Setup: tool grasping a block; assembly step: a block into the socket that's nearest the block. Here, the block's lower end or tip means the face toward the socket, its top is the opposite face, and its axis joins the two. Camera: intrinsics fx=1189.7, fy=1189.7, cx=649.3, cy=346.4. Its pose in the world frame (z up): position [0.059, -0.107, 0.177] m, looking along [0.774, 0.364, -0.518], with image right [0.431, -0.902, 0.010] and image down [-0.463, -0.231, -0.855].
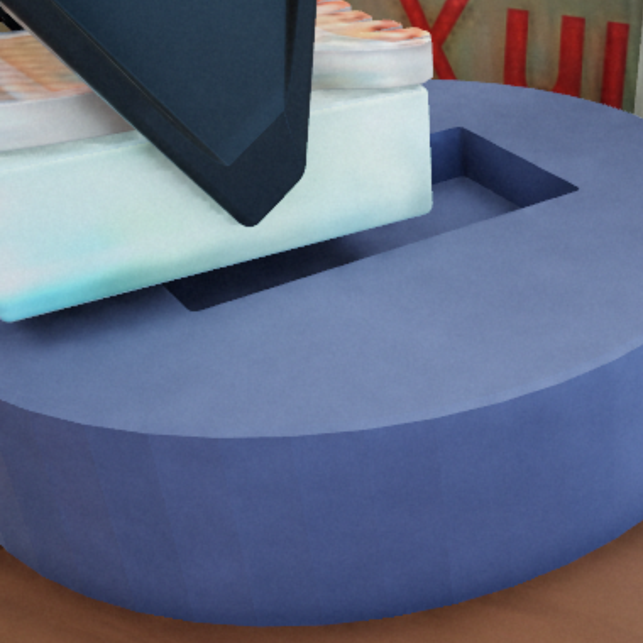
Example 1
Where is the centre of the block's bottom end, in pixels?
(193, 222)
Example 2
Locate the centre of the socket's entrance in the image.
(347, 204)
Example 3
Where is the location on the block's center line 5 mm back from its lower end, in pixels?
(188, 193)
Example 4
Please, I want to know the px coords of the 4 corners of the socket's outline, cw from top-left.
(97, 221), (460, 125), (582, 189), (191, 313)
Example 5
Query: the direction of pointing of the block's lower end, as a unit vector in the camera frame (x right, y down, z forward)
[-0.06, 0.86, 0.50]
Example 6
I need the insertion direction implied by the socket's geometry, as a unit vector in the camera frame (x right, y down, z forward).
[-0.01, 0.86, 0.52]
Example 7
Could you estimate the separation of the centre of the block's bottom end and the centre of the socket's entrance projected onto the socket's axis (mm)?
3.0 mm
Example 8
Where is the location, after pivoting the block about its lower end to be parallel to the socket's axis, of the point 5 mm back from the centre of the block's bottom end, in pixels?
(187, 194)
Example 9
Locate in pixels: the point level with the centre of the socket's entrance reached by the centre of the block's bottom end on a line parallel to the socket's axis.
(196, 239)
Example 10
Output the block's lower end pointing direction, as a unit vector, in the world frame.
[-0.03, 0.03, -1.00]
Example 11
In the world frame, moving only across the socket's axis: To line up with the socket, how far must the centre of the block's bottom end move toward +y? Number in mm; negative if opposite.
-13.1
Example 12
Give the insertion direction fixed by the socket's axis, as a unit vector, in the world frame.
[0.00, 0.00, -1.00]
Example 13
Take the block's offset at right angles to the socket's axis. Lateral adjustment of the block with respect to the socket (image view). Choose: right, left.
Right
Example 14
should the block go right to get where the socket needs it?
yes
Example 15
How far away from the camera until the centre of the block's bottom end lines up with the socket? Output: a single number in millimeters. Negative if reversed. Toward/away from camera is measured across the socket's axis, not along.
+6.5
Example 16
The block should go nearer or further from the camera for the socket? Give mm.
Further, 6.5 mm.
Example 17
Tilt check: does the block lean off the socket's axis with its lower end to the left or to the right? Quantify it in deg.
Left, 3 degrees
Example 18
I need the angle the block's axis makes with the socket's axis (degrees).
3 degrees
